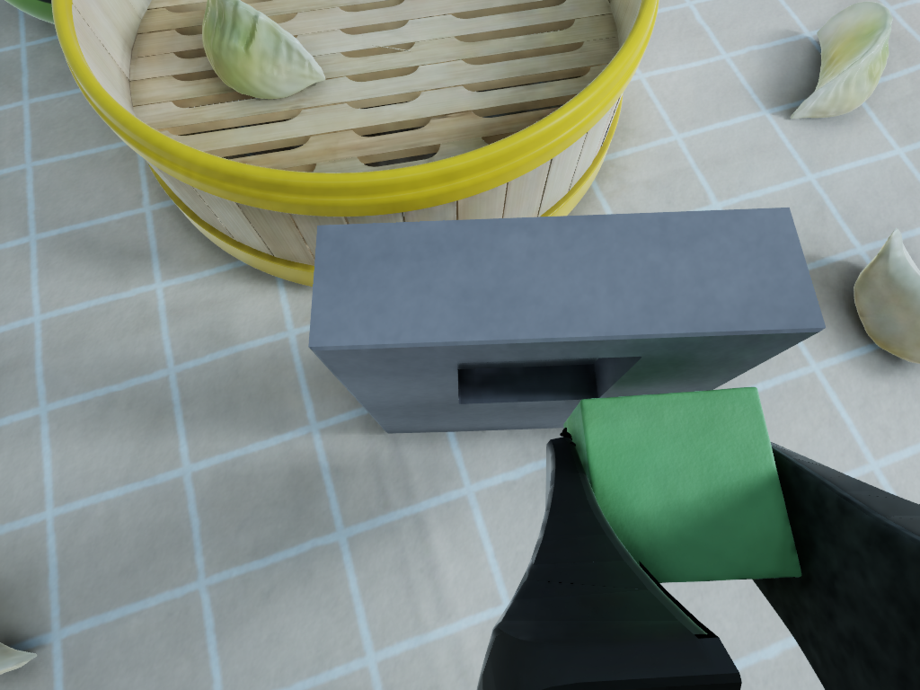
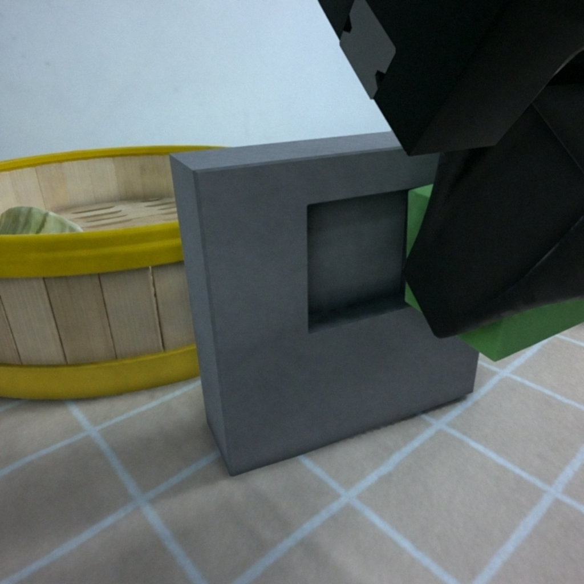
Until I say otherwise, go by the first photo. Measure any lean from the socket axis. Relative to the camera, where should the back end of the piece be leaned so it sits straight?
Toward the camera
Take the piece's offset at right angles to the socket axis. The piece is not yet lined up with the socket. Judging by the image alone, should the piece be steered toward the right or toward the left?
Toward the left
